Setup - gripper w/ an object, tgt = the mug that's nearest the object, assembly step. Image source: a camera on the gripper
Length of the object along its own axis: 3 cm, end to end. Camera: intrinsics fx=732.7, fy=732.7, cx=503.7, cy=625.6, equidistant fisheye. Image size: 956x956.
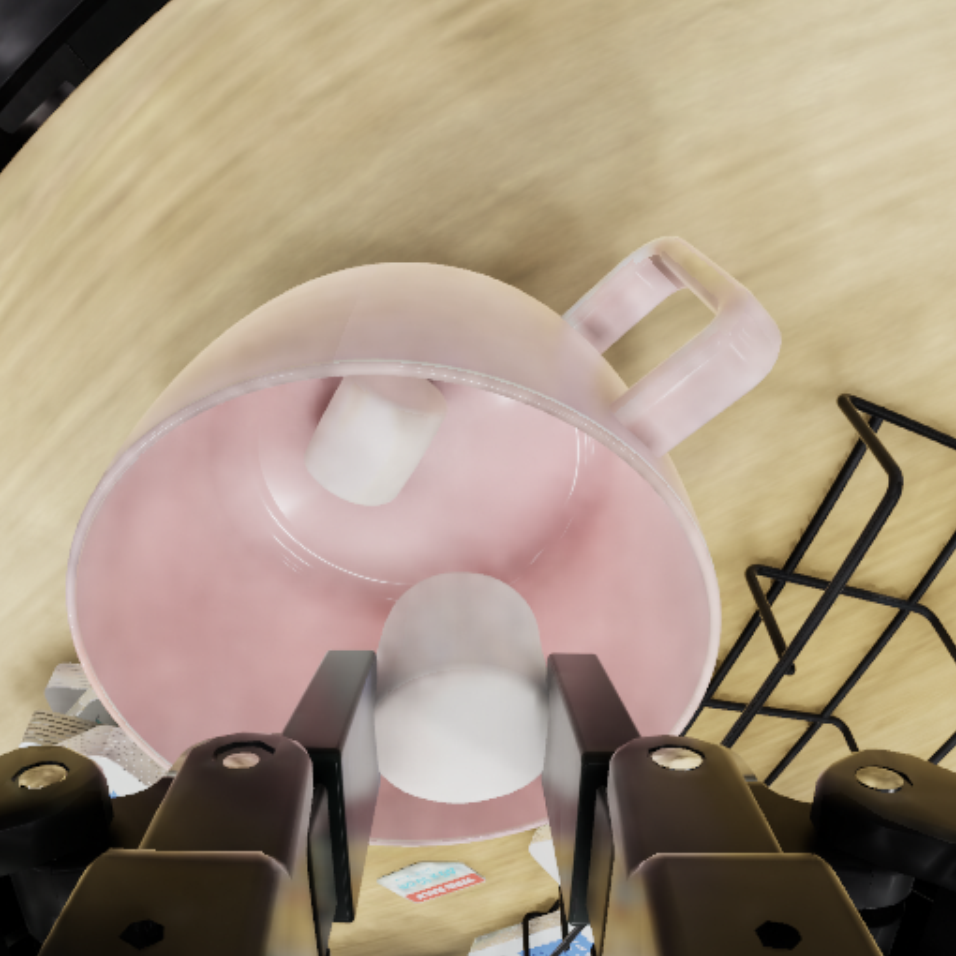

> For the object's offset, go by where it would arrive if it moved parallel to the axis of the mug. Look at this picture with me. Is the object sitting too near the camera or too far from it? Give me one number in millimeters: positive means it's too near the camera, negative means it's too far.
+12.2 mm
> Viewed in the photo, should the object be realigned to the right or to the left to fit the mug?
Left
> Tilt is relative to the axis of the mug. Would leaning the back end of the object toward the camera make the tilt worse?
Yes
